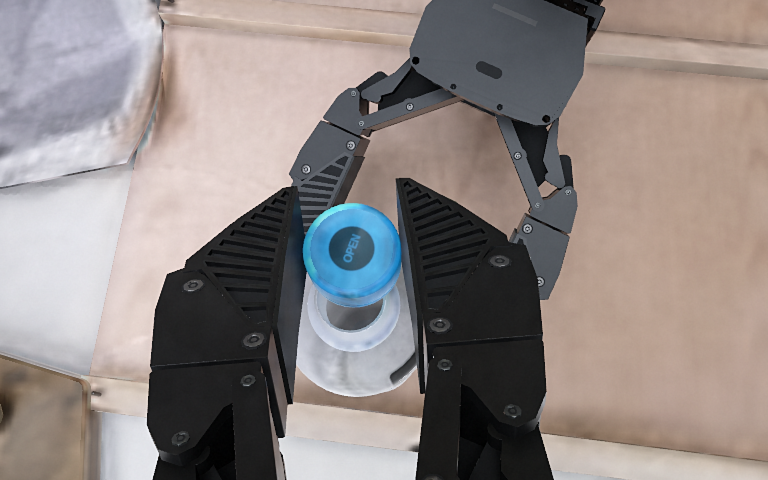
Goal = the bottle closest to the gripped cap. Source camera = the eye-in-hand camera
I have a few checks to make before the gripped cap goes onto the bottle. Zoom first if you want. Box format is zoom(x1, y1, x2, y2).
zoom(240, 180, 470, 410)
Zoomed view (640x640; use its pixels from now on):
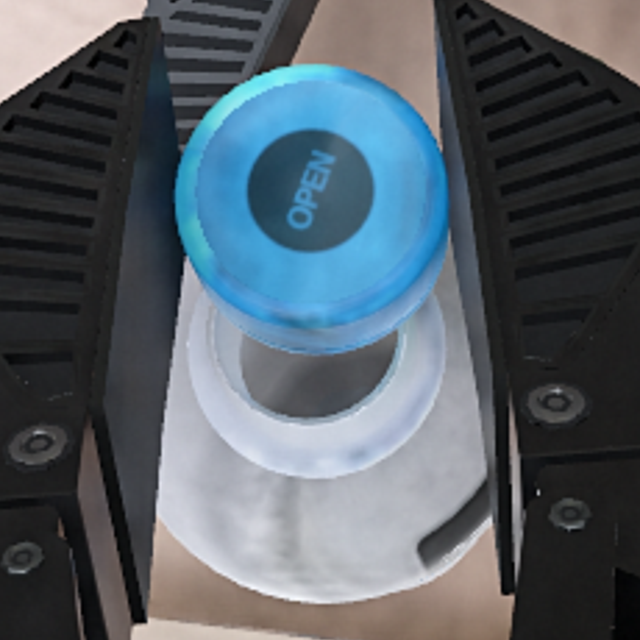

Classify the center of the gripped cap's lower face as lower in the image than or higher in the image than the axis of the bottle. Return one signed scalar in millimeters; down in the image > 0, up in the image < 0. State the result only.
-11.5

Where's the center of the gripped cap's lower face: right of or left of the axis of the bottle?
Right

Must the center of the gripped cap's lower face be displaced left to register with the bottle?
Yes

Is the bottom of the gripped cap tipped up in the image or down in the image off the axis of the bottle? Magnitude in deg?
1° down
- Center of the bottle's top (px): (308, 328)
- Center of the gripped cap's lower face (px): (319, 226)
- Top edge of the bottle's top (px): (310, 226)
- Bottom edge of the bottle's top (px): (307, 434)
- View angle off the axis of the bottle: 9°
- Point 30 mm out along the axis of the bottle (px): (289, 285)
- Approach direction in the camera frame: [0.01, 0.24, 0.97]
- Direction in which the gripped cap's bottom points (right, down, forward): [0.01, 0.27, 0.96]

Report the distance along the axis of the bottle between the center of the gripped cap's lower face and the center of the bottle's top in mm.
Unclear from nearly end-on: probably 0 to 9 mm. A side view would help.
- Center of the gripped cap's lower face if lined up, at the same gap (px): (306, 322)
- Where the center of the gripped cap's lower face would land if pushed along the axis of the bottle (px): (321, 235)
